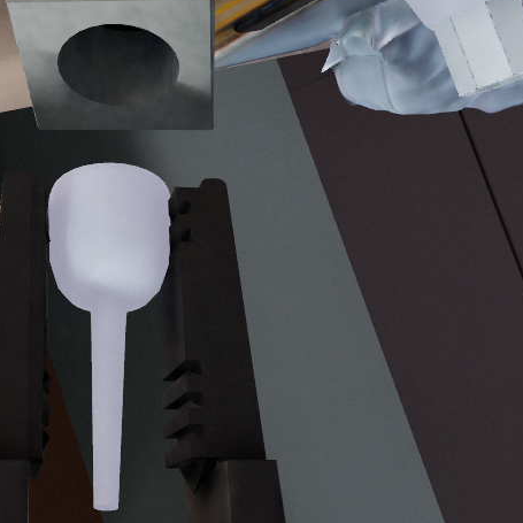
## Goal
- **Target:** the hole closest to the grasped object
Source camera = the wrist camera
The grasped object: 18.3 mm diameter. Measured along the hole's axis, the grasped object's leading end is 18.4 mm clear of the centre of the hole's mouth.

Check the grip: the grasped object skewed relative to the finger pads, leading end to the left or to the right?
right

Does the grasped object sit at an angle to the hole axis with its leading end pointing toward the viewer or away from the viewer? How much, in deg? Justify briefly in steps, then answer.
If it were straight, the grasped object would be seen about 56° from end-on
It's seen about 58° from end-on
Its rear end leans 58 - 56 = 2° away from the viewer, so its leading end points toward the viewer
Answer: 2 degrees toward

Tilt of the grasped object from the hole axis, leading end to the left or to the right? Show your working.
Leading end at (110, 195)
30 mm back along its center line: (107, 389)
If it were straight, that would be at (92, 385)
The difference has a component of 15.4 px to the right
At about 7.62 px/mm, that's 15.4 / 7.62 = 2.0 mm
Its rear end leans asin(2.0 / 30) = 4° that way, so its leading end points to the left
Answer: left

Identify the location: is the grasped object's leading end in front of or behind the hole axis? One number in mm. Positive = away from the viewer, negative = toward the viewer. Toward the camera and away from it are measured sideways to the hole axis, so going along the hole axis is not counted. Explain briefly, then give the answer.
Leading end at (110, 195), hole at (118, 67)
Gap along the axis ≈ 18.4 mm
Pushed straight in, it lands at (118, 101)
Its miss has a component of 33.7 px away from the viewer
Scale that way ≈ 4.11 px/mm
Offset = 33.7 / 4.11 = 8.2 mm
Answer: 8.2
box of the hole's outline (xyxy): [57, 23, 179, 106]
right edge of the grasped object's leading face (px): (171, 197)
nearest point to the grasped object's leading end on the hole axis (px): (108, 163)
